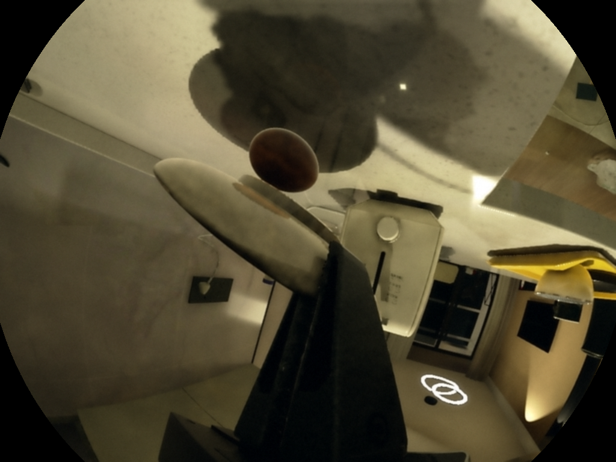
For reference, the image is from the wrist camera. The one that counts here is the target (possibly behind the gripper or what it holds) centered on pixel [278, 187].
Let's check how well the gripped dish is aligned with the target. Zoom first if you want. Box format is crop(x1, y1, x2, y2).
crop(170, 100, 370, 300)
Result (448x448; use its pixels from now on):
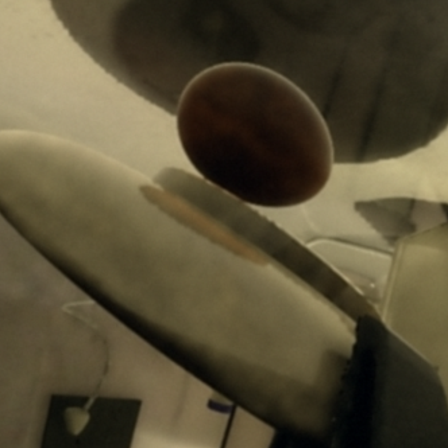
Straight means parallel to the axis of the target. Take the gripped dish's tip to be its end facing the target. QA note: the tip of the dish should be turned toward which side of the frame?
Left
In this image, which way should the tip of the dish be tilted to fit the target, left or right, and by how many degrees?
Left, 19 degrees
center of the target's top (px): [243, 195]
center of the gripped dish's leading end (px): [274, 252]
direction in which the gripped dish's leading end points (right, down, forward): [0.58, -0.81, 0.12]
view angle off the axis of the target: 77°
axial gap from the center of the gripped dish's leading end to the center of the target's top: 14.8 mm
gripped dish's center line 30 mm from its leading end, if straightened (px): [246, 343]
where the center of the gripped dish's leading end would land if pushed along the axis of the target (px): [287, 209]
